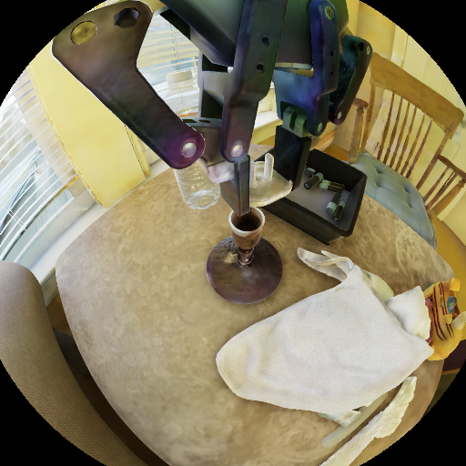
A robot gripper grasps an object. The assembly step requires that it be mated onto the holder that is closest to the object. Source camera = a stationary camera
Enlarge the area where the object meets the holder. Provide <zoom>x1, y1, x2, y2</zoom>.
<zoom>190, 130, 320, 260</zoom>
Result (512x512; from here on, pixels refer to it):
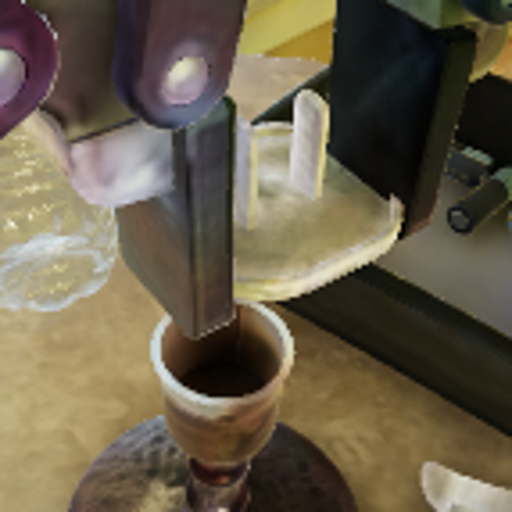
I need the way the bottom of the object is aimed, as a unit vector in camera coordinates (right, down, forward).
[0.05, 0.56, 0.83]
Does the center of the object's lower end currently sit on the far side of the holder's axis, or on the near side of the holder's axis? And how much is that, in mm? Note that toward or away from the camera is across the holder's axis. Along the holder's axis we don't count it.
Near side, 6.4 mm
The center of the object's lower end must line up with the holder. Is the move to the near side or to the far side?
Far side
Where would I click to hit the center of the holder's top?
(222, 347)
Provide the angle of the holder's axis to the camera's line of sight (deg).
40 degrees
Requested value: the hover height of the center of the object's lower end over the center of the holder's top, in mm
42.2 mm
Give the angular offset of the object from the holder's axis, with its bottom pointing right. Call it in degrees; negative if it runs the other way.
1
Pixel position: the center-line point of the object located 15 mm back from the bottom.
(277, 130)
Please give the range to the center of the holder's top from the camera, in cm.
14.8 cm
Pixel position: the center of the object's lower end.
(272, 209)
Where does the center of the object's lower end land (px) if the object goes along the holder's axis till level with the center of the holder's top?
(256, 374)
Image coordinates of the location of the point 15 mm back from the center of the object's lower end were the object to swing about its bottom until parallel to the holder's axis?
(279, 129)
